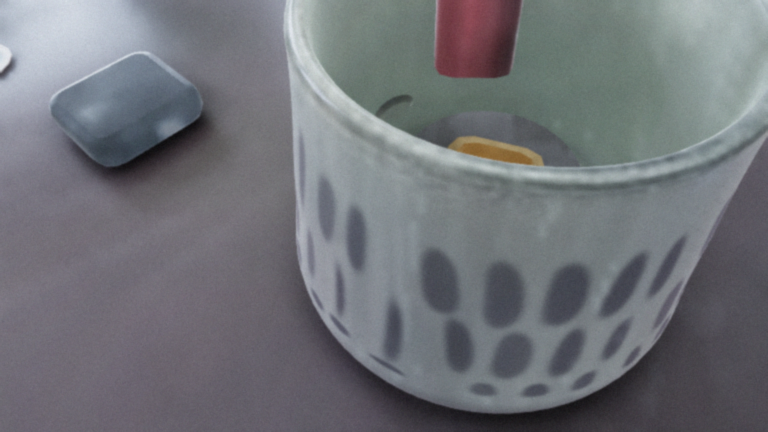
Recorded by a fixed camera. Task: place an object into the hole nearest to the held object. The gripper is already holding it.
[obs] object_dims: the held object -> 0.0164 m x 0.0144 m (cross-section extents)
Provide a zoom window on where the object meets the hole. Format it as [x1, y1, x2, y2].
[320, 0, 620, 300]
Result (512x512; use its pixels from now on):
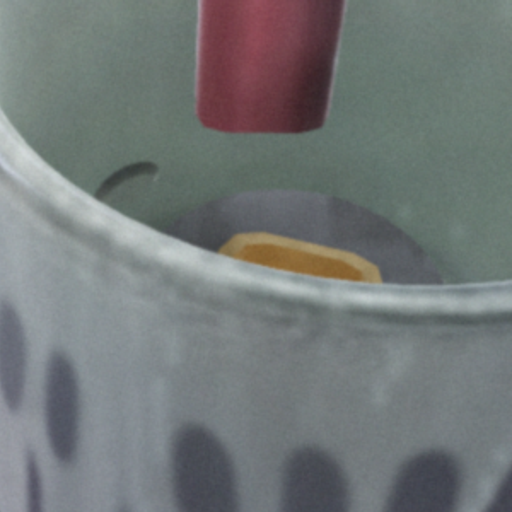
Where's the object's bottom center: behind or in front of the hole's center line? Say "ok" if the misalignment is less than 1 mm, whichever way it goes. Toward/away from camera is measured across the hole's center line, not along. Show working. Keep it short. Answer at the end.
Bottom at (260, 97), hole at (291, 294)
Gap along the axis ≈ 24.6 mm
Pushed straight in, it lands at (243, 237)
Its miss has a component of 49.6 px away from the viewer
Scale that way ≈ 5.07 px/mm
Offset = 49.6 / 5.07 = 9.8 mm
Final answer: Behind
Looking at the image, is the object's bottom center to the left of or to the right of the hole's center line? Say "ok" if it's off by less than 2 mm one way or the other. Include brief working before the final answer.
Bottom at (260, 97), hole at (291, 294)
Gap along the axis ≈ 24.6 mm
Pushed straight in, it lands at (243, 237)
Its miss has a component of 56.6 px to the left
Scale that way ≈ 7.12 px/mm
Offset = 56.6 / 7.12 = 7.9 mm
Final answer: Left
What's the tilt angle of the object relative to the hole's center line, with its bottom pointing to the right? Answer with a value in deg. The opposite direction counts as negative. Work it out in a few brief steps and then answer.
Bottom at (260, 97)
10 mm back along its center line: (267, 25)
If it were straight, that would be at (269, 26)
The difference has a component of 2.0 px to the left
At about 8.52 px/mm, that's 2.0 / 8.52 = 0.2 mm
Its top leans asin(0.2 / 10) = 1° that way, so its bottom points to the right
Final answer: 1
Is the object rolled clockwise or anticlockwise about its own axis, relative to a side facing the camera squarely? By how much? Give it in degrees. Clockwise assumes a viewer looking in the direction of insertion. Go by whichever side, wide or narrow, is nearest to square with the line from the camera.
Anticlockwise, 5°
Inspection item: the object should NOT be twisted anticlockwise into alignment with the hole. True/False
True
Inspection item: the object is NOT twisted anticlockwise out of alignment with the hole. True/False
False
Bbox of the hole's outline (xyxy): [217, 243, 365, 349]
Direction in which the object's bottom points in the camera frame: [0.03, 0.63, 0.77]
